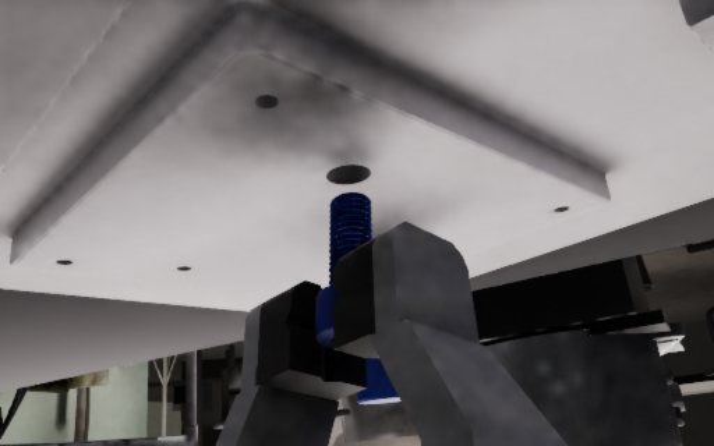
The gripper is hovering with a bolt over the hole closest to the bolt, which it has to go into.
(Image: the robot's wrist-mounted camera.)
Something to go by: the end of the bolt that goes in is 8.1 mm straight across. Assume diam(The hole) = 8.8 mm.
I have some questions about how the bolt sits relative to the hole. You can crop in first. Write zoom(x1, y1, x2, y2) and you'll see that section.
zoom(280, 130, 420, 270)
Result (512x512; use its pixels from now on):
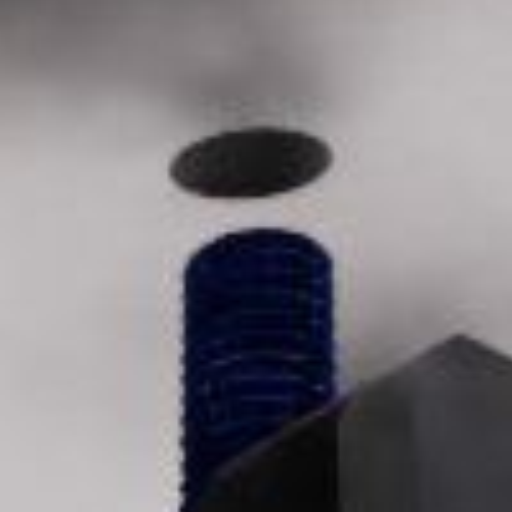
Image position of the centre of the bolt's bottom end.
(257, 265)
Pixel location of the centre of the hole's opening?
(251, 166)
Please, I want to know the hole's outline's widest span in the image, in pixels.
161 px
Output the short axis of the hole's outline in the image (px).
68 px
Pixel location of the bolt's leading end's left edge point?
(182, 268)
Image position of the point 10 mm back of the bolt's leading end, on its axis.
(259, 426)
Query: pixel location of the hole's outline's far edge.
(254, 199)
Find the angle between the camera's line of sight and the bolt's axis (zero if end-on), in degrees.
56°
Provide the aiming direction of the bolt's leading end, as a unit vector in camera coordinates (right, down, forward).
[-0.01, -0.85, 0.52]
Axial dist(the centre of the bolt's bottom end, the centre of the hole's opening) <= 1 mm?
No
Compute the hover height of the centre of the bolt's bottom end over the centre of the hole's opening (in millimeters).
6.7 mm
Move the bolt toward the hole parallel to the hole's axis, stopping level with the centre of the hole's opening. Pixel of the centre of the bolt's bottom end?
(246, 153)
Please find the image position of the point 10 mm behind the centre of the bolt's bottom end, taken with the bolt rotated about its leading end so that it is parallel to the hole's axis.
(275, 440)
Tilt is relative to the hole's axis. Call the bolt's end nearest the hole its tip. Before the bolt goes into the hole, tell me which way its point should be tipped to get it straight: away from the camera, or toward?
Toward
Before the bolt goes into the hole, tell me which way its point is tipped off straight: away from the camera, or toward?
Away
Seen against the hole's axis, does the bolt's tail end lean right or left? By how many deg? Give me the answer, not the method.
Left, 4°
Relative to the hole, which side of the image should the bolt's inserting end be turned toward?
Left
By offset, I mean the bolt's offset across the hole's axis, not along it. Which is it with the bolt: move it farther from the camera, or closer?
Move it farther from the camera, 1.8 mm.
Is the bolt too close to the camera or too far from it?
Too close
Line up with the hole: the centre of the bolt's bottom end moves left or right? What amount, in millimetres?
Right, 0.2 mm
